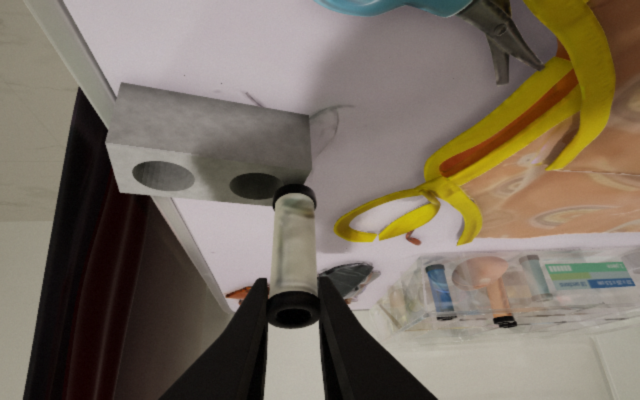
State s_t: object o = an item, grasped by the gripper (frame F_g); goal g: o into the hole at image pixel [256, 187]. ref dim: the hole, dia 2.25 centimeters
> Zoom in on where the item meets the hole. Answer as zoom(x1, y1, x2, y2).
zoom(220, 140, 480, 400)
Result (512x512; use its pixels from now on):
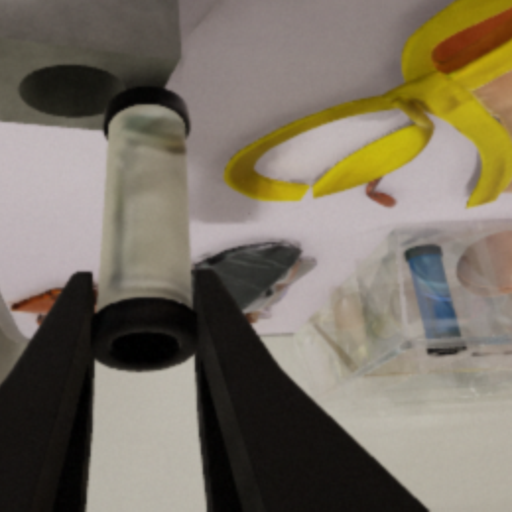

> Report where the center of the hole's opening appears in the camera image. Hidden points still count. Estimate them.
(72, 92)

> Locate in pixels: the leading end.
(146, 114)

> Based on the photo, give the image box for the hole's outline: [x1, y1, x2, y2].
[18, 64, 125, 117]

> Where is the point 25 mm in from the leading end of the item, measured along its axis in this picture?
(149, 208)

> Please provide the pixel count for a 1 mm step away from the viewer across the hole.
2.4

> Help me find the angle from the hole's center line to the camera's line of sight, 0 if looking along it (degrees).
60

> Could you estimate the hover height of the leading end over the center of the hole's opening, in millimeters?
3.9

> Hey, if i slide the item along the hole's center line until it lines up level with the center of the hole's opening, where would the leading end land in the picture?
(146, 99)

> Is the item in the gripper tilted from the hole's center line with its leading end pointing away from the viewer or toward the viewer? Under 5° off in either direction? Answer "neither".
away

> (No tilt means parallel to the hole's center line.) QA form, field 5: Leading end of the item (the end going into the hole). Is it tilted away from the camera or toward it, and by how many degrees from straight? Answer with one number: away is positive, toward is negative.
15°

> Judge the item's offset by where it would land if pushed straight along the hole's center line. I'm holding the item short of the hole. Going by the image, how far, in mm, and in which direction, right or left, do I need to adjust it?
15.8 mm, left

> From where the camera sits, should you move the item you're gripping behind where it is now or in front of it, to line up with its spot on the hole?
In front

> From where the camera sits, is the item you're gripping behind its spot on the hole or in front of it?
Behind

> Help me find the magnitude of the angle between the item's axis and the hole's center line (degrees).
15
